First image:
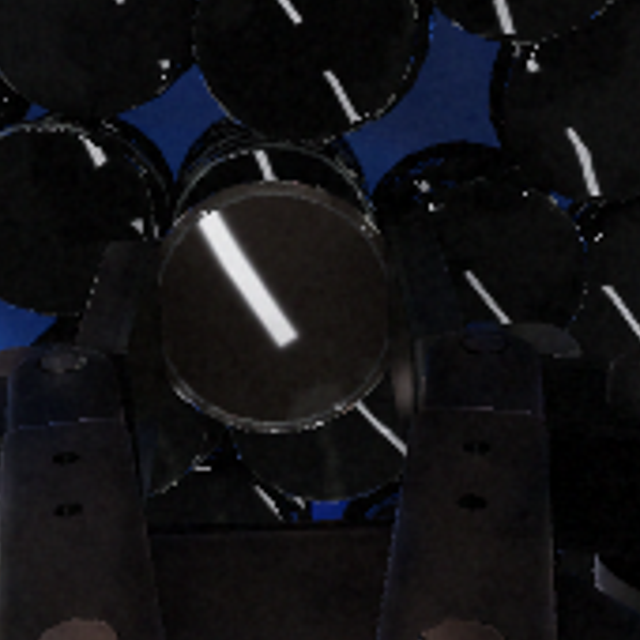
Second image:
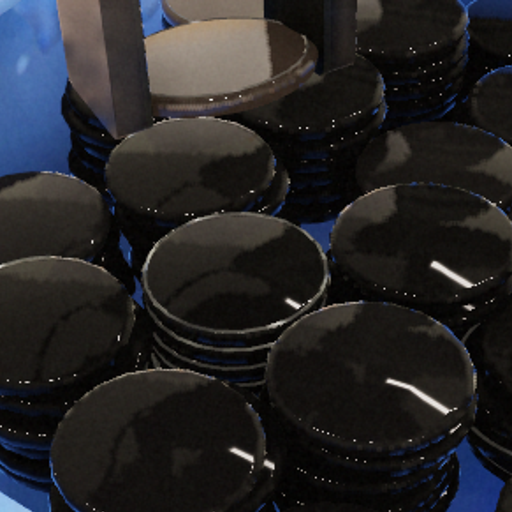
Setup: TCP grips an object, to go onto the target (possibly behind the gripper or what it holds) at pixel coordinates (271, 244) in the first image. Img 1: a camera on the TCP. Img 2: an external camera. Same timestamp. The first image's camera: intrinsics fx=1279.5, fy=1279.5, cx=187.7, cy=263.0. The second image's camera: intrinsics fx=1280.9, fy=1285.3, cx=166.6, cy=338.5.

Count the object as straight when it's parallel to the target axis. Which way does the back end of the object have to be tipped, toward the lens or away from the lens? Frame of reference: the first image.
Away from the lens
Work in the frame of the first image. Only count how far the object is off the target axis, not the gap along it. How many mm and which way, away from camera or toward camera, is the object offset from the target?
5.6 mm toward the camera.
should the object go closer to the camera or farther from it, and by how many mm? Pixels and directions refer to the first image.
farther from the camera, 5.6 mm
